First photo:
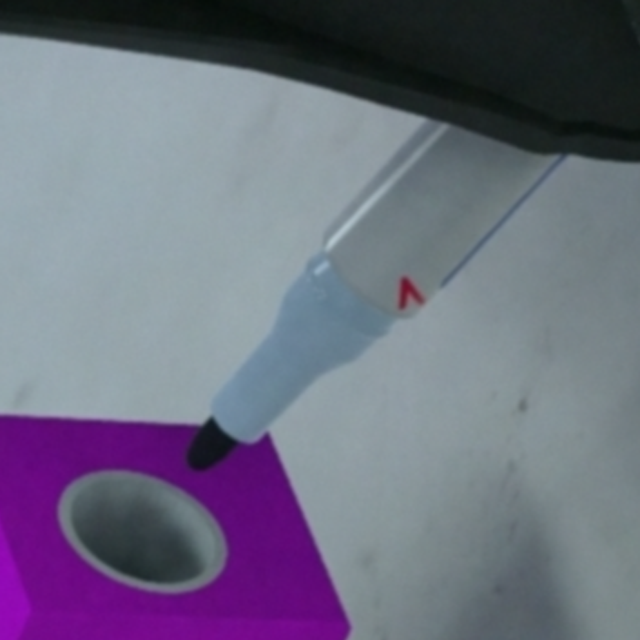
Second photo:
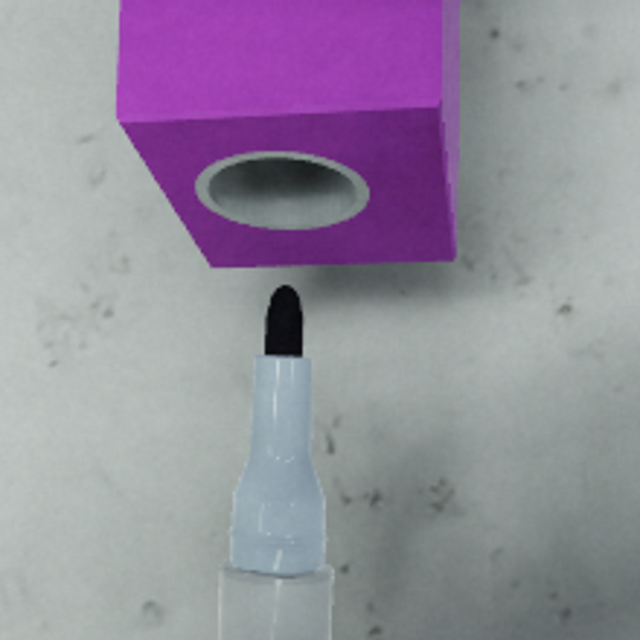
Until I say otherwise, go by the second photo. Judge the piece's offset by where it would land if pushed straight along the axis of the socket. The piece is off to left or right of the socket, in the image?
Right
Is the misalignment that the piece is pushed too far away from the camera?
Yes
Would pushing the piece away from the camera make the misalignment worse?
Yes
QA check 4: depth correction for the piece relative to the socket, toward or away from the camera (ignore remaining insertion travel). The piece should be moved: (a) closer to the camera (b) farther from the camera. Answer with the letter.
a
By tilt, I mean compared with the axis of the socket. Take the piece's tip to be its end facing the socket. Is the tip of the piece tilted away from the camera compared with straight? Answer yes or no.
no
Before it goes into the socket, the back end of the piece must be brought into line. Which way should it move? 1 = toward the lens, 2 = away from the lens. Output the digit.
1
